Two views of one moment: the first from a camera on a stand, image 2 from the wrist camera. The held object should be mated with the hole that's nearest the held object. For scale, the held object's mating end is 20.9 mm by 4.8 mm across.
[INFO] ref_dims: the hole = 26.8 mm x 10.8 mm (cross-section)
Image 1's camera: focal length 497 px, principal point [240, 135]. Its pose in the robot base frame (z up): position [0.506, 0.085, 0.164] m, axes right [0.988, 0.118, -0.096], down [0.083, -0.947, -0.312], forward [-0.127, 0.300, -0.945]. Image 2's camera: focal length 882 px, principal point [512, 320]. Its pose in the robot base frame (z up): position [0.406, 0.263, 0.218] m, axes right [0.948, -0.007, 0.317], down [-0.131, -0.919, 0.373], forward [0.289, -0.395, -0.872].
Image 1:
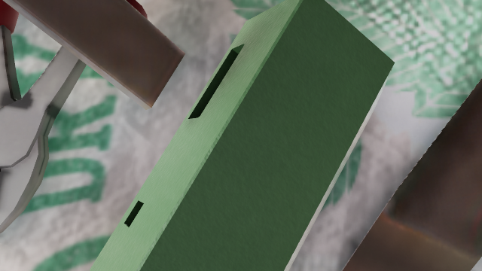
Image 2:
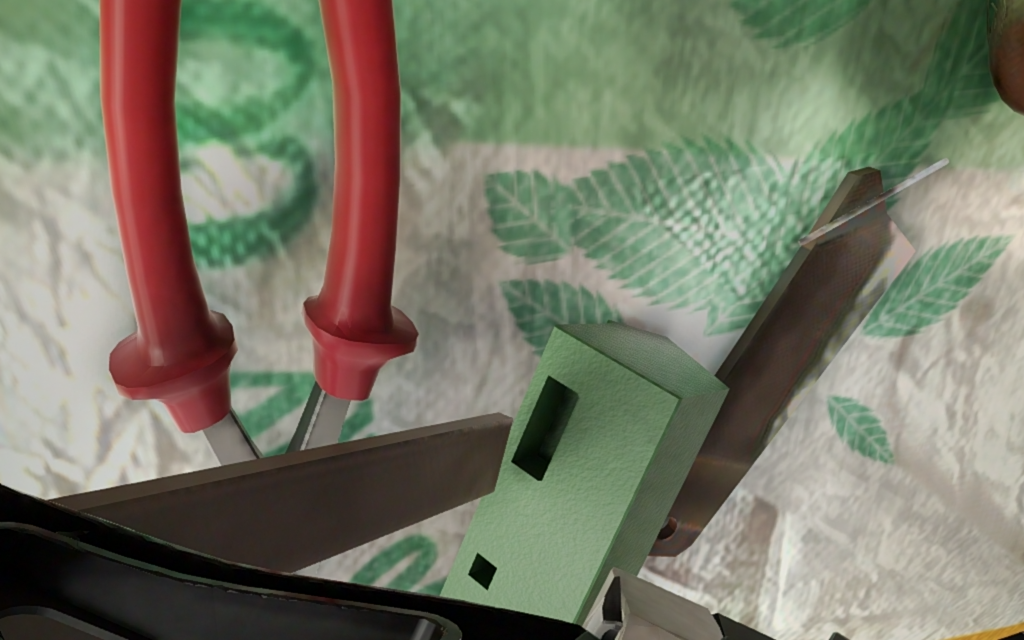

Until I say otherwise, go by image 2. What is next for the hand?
Tilt the held object's back end 6° farther from the camera, pivoting on its leading end. Twist it 10° clockwise, as seen from its back end. Shift the held object 3.3 mm up in the image and 8.3 mm closer to the camera. Then push it straight in.
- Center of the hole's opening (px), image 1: [216, 81]
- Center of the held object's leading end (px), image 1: [166, 81]
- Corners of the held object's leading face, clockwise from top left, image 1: [180, 57], [187, 54], [152, 107], [145, 110]
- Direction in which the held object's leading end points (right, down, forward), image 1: [0.70, 0.58, 0.41]
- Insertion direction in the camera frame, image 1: [0.77, 0.55, 0.33]
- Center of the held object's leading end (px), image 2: [497, 452]
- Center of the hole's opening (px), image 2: [544, 429]
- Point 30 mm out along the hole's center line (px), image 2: [478, 443]
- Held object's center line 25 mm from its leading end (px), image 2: [446, 468]
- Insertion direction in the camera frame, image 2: [0.55, -0.01, 0.83]
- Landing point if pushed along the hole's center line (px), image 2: [521, 446]
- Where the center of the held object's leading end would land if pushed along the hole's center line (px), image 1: [198, 104]

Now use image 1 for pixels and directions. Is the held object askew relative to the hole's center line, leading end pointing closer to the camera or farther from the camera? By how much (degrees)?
5° farther

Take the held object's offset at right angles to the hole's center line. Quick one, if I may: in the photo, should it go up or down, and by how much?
Up, 8.7 mm

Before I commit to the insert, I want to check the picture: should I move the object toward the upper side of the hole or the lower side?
Move it toward the upper side in the picture.
